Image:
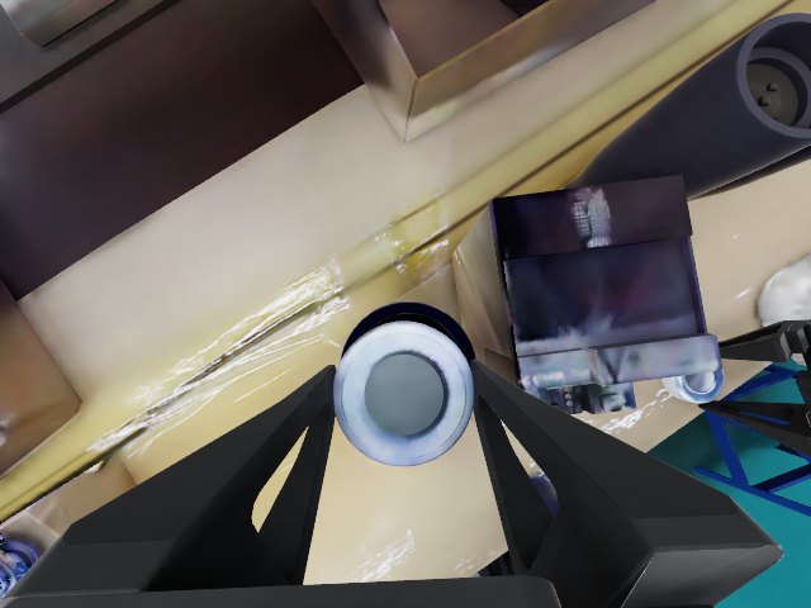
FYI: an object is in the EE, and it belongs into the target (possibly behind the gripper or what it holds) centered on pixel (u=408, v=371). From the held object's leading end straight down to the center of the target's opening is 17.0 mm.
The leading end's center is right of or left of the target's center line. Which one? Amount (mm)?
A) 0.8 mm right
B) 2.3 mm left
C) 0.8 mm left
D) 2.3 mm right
B
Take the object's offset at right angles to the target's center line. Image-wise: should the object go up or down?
Up
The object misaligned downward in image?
Yes
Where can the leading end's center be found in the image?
[403, 385]
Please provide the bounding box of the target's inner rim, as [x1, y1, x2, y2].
[350, 313, 465, 429]
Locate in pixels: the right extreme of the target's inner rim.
[466, 371]
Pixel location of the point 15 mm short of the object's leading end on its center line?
[403, 395]
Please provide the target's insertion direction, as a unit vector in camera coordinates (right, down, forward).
[0.00, 0.04, 1.00]
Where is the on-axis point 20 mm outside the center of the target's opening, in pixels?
[408, 380]
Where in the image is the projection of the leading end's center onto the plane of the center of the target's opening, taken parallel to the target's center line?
[403, 376]
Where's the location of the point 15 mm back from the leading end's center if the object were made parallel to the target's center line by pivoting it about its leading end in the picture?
[403, 394]
